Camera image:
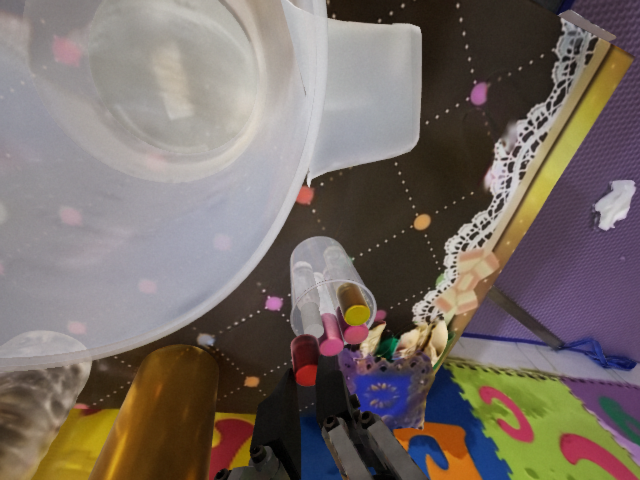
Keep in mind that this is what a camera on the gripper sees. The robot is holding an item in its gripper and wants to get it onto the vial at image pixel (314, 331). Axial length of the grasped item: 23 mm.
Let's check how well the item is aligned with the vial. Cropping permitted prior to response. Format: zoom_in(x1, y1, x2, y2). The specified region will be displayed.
zoom_in(240, 300, 340, 400)
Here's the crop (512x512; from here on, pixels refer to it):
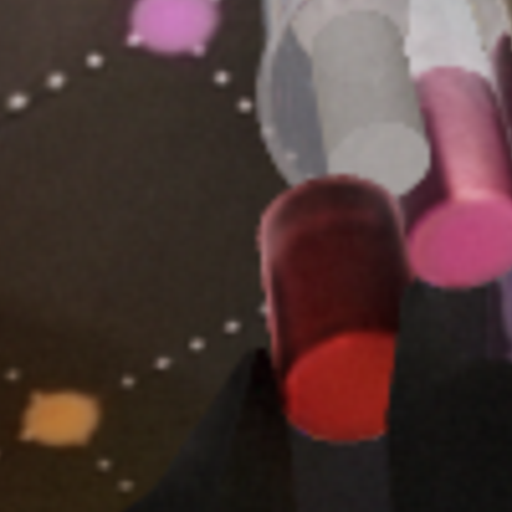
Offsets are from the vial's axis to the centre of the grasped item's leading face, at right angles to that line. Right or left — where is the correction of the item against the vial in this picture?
Right
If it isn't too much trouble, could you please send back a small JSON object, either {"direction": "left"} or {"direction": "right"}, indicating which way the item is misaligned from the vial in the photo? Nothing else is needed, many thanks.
{"direction": "left"}
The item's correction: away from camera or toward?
Toward the camera.
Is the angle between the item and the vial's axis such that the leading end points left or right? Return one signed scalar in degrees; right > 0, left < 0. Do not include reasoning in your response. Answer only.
-1
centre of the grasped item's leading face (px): (330,227)
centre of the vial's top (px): (379,162)
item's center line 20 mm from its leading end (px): (354,367)
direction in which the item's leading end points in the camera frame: [-0.17, -0.46, 0.87]
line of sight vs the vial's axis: 45 deg
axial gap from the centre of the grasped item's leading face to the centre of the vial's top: 6 mm
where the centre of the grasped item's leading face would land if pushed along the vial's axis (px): (324,187)
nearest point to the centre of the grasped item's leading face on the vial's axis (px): (387,202)
